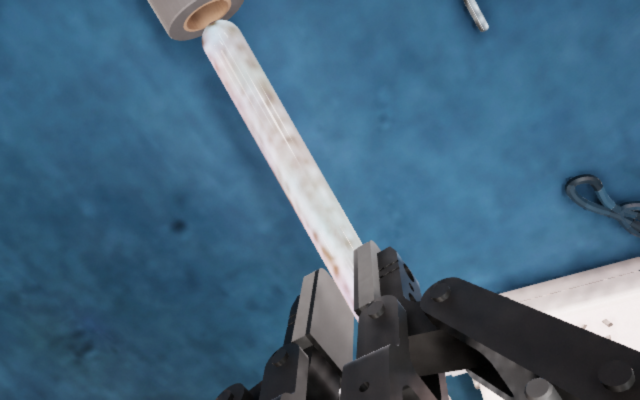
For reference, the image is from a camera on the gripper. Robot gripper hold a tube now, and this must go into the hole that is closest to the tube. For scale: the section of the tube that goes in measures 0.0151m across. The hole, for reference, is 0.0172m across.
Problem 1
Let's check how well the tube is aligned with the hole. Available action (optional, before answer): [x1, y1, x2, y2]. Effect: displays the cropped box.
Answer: [130, 0, 340, 210]
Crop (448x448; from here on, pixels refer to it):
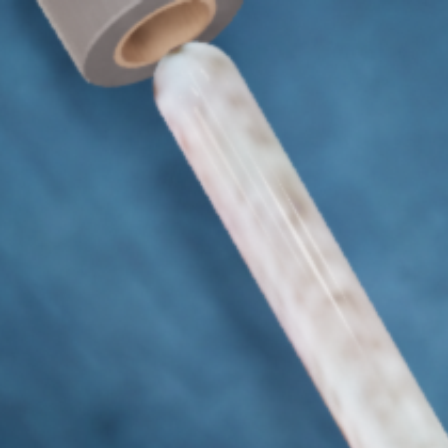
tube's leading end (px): (176, 51)
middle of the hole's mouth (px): (165, 32)
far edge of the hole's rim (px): (175, 49)
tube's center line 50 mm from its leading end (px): (318, 300)
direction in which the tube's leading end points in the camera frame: [-0.49, -0.87, 0.06]
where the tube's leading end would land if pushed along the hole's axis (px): (168, 38)
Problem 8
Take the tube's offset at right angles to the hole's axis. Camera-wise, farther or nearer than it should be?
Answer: Farther
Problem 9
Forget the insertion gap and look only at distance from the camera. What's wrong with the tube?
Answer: Too far from the camera.
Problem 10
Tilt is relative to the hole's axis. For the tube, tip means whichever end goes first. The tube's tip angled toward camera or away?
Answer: away
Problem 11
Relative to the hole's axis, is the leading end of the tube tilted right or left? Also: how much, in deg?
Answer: right, 1.5 degrees
